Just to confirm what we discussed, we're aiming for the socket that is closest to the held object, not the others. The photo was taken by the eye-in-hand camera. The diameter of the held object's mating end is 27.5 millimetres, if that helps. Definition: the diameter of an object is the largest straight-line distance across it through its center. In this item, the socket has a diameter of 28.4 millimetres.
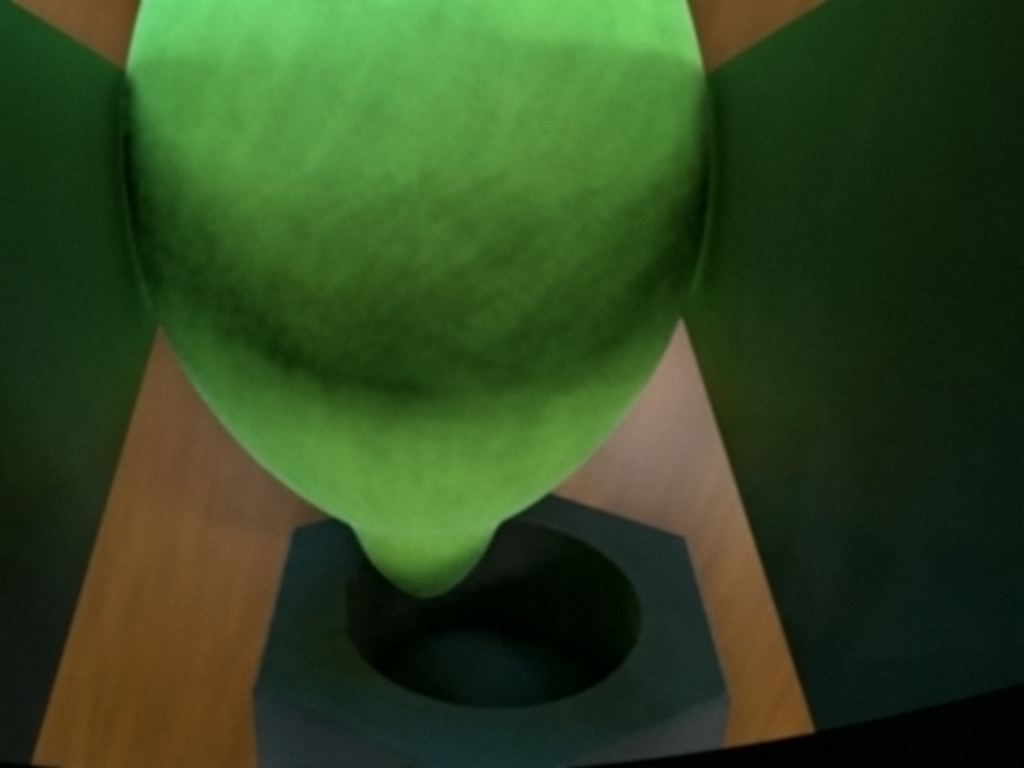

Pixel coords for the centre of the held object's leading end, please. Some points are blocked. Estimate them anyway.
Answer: [426, 593]
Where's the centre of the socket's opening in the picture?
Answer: [492, 603]
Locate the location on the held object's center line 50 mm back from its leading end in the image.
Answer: [418, 36]
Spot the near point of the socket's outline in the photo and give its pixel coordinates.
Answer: [493, 708]
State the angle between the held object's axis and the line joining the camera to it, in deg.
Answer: 61°
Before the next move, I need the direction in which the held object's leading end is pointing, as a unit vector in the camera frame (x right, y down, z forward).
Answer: [-0.01, 0.95, 0.32]
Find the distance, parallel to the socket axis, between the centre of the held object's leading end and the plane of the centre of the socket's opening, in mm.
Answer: 1.5 mm
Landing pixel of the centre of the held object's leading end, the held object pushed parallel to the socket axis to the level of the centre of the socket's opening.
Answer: [426, 605]
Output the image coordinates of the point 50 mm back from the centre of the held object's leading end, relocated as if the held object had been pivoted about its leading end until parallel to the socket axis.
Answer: [435, 49]
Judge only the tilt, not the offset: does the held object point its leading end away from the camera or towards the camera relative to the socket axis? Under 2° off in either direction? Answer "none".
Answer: Towards
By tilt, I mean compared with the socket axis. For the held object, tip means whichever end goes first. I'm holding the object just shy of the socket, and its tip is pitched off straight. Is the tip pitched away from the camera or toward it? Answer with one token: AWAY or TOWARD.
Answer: TOWARD
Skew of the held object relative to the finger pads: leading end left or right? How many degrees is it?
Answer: 0°
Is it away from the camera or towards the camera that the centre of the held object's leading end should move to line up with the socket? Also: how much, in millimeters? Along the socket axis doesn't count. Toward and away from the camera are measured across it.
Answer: Away, 0.7 mm
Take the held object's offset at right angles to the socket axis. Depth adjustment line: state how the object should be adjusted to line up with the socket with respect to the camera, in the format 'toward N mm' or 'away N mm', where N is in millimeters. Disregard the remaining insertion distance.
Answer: away 0.7 mm
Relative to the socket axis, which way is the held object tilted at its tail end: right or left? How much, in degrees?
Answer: Left, 2°
